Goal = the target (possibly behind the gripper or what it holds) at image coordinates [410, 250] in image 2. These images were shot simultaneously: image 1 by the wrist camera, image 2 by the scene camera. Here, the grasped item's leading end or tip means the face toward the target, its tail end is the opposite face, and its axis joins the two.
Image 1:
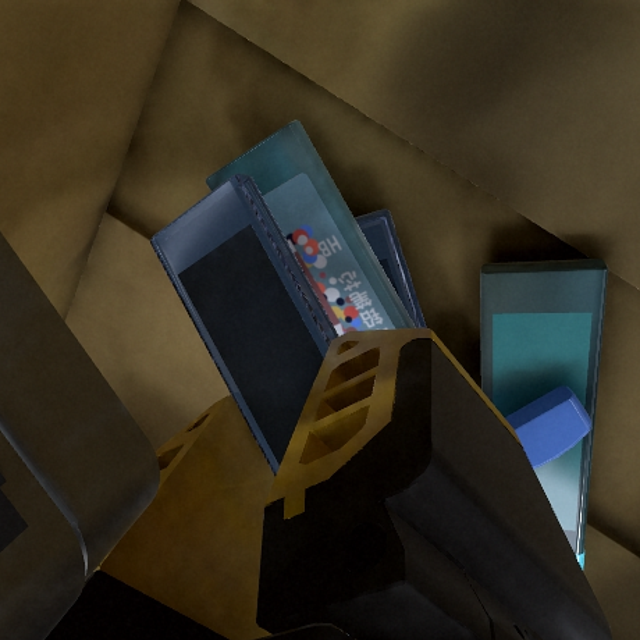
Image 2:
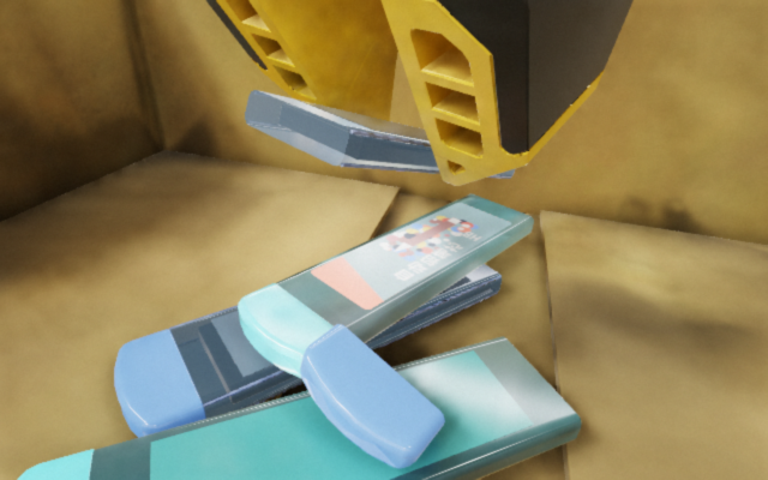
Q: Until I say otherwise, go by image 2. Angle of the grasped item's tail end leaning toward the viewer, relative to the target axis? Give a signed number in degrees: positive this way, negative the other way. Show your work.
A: Leading end at [410, 159]
10 mm back along its center line: [421, 126]
If it were straight, that would be at [413, 126]
The difference has a component of 1.9 px away from the viewer
At about 0.92 px/mm, that's 1.9 / 0.92 = 2.1 mm
Its tail end leans asin(2.1 / 10) = 12° that way, so its leading end points toward the viewer
=> -12
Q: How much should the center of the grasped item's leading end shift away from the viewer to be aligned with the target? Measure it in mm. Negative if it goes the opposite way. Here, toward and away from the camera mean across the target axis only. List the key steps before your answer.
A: Image 2: leading end at [410, 159], target at [410, 250]
Image 1: leading end at [299, 379], target at [348, 328]
Let g be the gap along the axis, d the offset away from image 2's camera, and s the offset to the right in image 2
s ≈ -2.8 mm
In image 2 it looks 27.5 mm out along the axis: 0.86 g + 0.51 d + 0.01 s = 27.5
In image 1 it looks -5.8 mm across the axis (right is positive): -1.0 d + 0.01 s = -5.8
Solving: g = 28.6 mm, d = 5.8 mm
=> -5.8
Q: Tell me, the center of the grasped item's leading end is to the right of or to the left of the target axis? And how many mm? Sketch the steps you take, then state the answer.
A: Leading end at [410, 159], target at [410, 250]
Gap along the axis ≈ 28.7 mm
Pushed straight on, it lands at [402, 241]
Its miss has a component of 8.6 px to the left
Scale that way ≈ 3.05 px/mm
Offset = 8.6 / 3.05 = 2.8 mm
=> Left, 2.8 mm
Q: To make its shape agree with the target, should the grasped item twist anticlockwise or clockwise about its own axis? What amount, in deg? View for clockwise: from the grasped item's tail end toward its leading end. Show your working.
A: Across its leading end, its midline runs from [372, 143] to [452, 176]
Matched to the target, that would run from [374, 143] to [451, 176]
So it's rolled about 4° anticlockwise
=> Clockwise, 4°
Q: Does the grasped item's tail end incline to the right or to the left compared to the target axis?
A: Right
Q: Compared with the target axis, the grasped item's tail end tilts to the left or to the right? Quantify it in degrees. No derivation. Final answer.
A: Right, 13°
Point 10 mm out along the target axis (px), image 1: [340, 345]
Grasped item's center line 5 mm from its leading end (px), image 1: [291, 384]
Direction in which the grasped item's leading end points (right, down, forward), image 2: [-0.30, 0.90, 0.31]
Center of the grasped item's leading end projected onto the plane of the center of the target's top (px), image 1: [326, 328]
